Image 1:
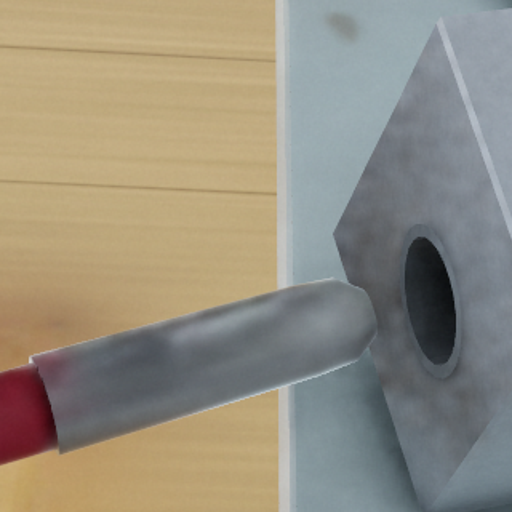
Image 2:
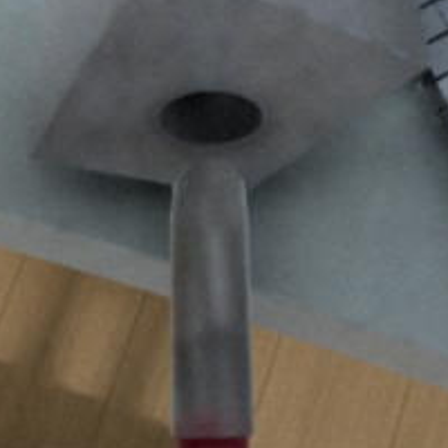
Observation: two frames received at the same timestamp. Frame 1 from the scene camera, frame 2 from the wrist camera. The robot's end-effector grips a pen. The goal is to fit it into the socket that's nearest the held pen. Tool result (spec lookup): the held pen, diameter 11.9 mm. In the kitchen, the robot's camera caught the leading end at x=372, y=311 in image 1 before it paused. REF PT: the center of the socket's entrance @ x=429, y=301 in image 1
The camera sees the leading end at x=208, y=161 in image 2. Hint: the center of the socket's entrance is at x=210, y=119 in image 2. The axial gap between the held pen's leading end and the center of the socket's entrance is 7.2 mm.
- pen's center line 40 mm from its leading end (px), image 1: x=49, y=404
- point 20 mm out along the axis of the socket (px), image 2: x=212, y=238
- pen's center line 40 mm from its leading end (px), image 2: x=212, y=431
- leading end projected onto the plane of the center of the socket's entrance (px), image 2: x=207, y=120
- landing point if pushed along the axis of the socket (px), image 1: x=428, y=302
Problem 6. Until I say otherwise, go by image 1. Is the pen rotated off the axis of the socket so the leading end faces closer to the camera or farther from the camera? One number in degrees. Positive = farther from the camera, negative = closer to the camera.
-5.2
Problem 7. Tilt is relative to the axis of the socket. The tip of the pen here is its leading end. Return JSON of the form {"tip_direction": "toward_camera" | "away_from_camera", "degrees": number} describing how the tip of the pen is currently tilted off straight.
{"tip_direction": "toward_camera", "degrees": 5.2}
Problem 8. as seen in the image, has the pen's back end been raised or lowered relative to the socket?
it's been lowered.
